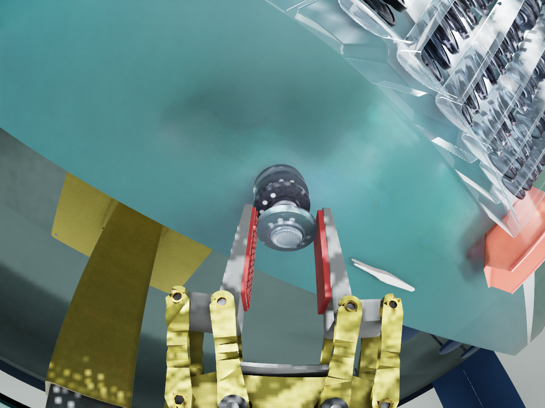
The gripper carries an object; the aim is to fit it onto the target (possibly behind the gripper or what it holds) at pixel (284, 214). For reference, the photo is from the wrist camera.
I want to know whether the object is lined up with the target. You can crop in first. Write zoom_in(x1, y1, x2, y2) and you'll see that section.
zoom_in(210, 180, 310, 280)
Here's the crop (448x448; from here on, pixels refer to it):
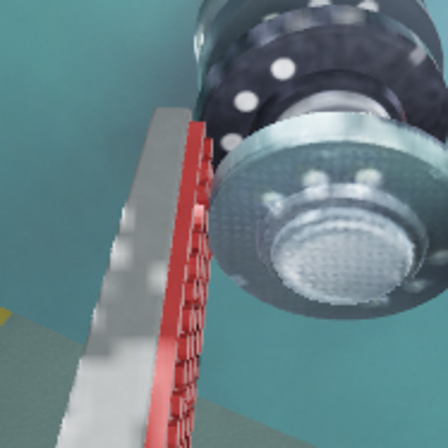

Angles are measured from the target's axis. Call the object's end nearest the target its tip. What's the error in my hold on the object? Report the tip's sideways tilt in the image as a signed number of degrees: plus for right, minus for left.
14°

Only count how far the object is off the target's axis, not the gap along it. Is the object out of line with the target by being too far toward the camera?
No

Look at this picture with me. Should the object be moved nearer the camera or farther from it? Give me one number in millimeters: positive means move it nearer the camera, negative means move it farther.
+4.0 mm

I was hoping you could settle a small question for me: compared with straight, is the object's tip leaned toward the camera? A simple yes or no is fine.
Yes

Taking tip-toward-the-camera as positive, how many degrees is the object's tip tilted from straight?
6 degrees
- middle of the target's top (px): (332, 153)
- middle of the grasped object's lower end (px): (343, 208)
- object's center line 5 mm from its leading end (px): (342, 236)
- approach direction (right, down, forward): [-0.16, -0.54, 0.83]
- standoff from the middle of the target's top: 7.0 mm
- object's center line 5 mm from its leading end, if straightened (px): (350, 232)
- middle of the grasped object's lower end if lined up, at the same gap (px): (342, 184)
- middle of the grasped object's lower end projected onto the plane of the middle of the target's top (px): (333, 178)
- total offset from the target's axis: 4.2 mm
